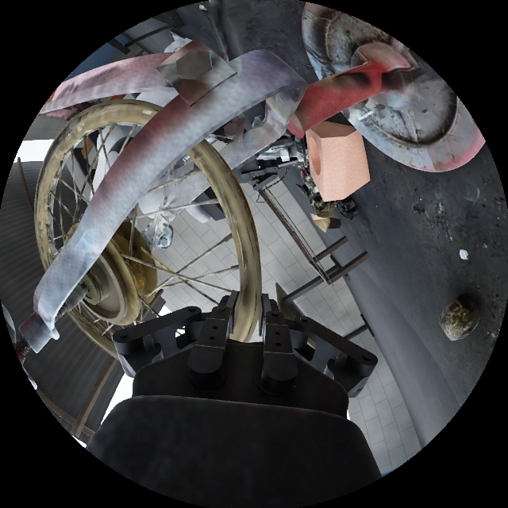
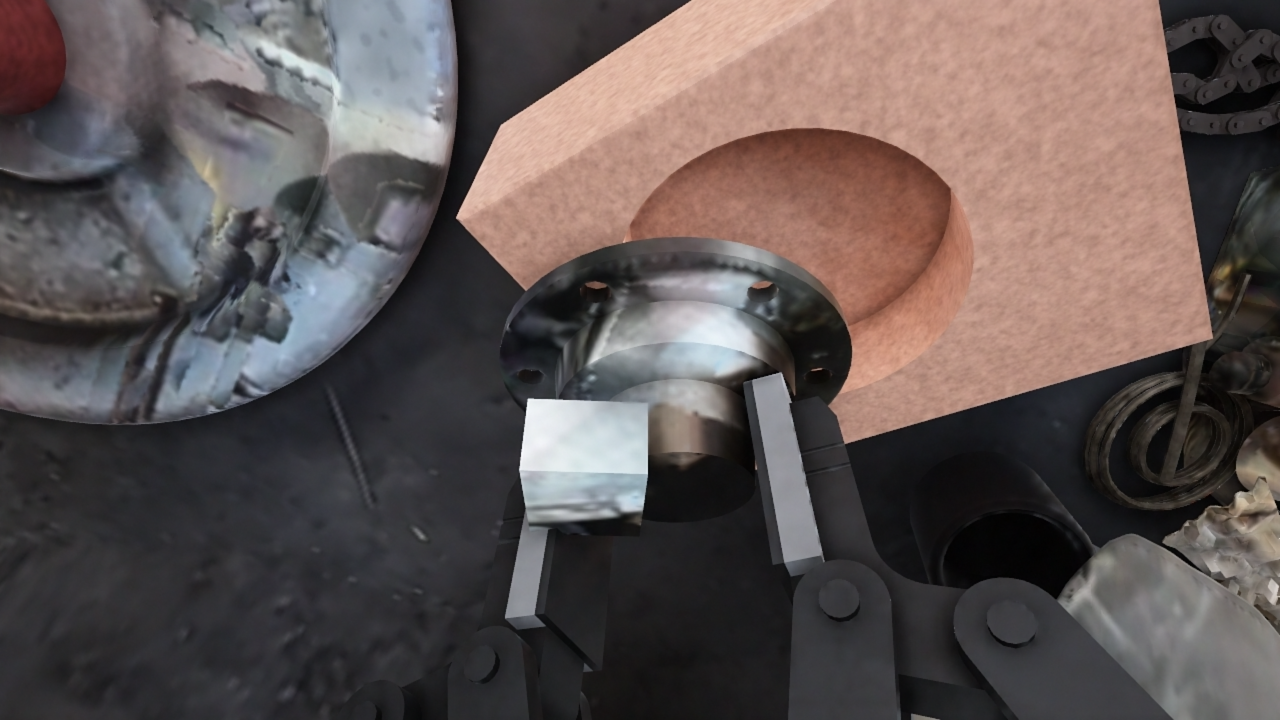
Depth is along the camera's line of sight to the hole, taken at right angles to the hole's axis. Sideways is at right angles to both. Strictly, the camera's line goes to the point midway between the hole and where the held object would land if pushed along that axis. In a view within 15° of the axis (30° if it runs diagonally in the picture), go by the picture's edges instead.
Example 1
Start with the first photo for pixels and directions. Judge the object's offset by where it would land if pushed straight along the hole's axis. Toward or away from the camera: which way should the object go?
Away from the camera
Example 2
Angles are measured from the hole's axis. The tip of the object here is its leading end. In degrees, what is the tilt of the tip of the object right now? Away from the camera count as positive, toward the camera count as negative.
-8°
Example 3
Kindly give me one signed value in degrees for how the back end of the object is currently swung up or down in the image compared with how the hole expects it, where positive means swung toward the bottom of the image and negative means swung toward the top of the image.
-3°
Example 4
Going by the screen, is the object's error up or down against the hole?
The error is up on the screen.
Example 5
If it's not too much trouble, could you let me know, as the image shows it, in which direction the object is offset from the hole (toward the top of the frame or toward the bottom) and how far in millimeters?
Toward the top of the frame, 17.4 mm
